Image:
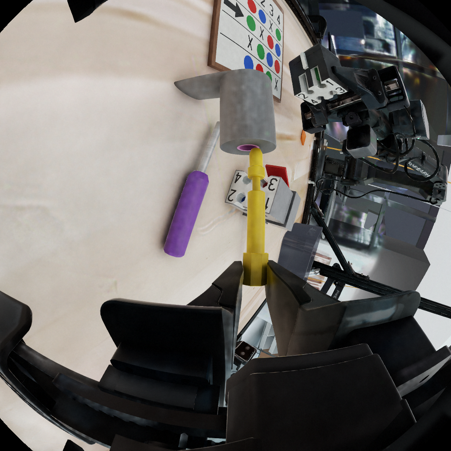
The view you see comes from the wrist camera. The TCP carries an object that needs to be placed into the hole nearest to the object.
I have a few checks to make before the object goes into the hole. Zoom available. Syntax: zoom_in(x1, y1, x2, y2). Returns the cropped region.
zoom_in(210, 140, 310, 240)
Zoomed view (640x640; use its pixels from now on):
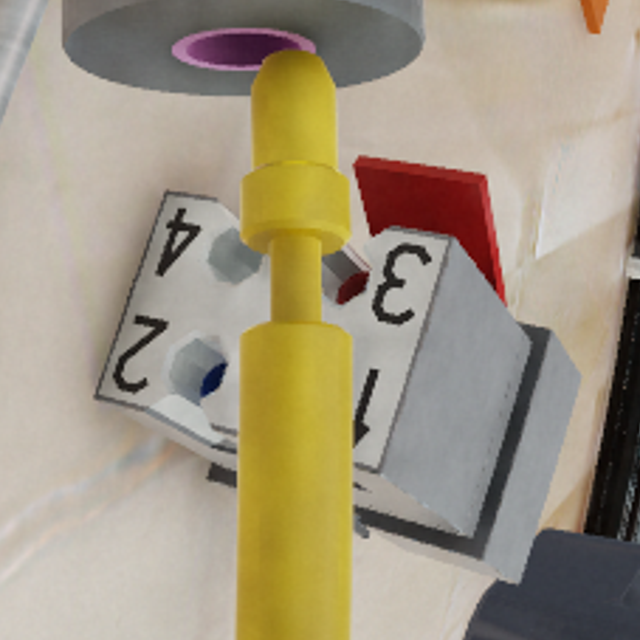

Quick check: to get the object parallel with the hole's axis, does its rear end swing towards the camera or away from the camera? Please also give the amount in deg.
away, 9 deg

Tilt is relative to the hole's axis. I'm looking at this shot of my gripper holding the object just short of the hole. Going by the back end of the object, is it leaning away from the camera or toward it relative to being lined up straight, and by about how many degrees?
Toward the camera, 9°

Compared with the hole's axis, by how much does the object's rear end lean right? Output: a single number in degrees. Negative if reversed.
-1

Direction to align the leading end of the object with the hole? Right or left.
left

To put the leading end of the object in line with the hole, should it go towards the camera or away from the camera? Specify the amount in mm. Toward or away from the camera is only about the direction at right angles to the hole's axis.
away, 3 mm
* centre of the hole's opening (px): (243, 50)
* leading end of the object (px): (292, 60)
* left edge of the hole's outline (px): (185, 51)
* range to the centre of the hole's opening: 12.4 cm
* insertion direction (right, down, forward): [0.00, -1.00, -0.07]
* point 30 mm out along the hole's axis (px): (248, 370)
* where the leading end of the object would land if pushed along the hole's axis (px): (292, 38)
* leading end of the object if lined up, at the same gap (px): (244, 71)
